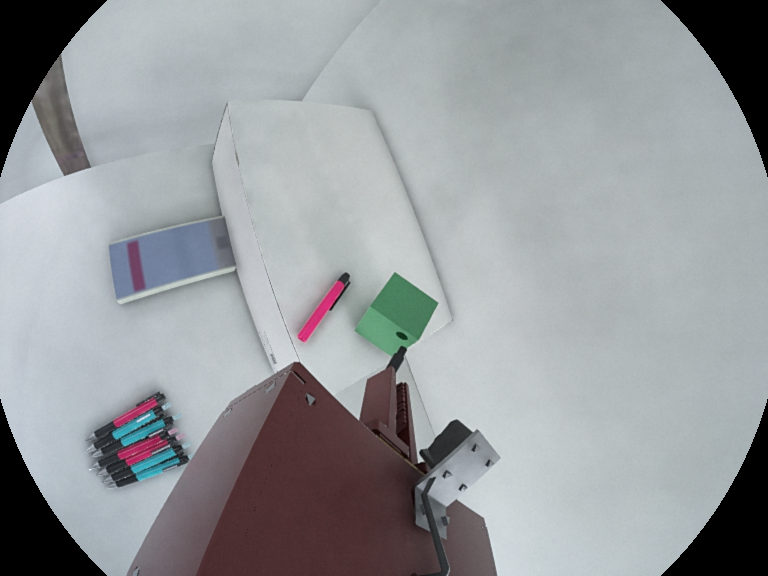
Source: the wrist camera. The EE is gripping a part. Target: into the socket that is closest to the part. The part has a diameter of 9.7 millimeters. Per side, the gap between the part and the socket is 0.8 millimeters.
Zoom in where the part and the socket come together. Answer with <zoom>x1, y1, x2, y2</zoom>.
<zoom>360, 320, 460, 420</zoom>
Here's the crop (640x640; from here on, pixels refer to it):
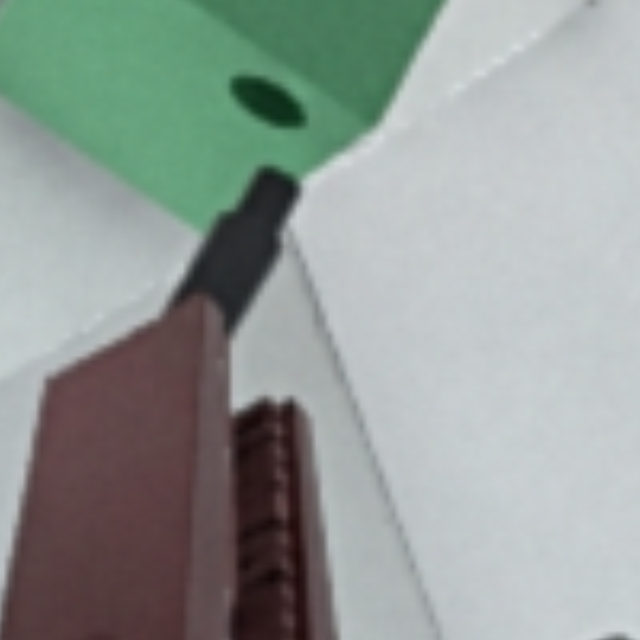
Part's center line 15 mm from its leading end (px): (227, 272)
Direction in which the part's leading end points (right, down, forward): [0.46, -0.60, 0.66]

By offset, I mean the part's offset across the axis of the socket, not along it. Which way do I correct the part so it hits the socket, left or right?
left

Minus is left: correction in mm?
-6.4 mm
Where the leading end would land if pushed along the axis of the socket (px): (310, 128)
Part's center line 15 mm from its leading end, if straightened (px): (223, 278)

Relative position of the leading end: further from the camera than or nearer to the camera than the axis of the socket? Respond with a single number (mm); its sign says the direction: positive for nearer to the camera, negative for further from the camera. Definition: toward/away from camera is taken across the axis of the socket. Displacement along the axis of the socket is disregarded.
-0.3
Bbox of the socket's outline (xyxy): [228, 74, 307, 130]

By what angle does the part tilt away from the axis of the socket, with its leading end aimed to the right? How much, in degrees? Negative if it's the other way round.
0
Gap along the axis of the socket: 9.2 mm
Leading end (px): (278, 183)
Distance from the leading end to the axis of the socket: 6.5 mm
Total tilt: 8 deg
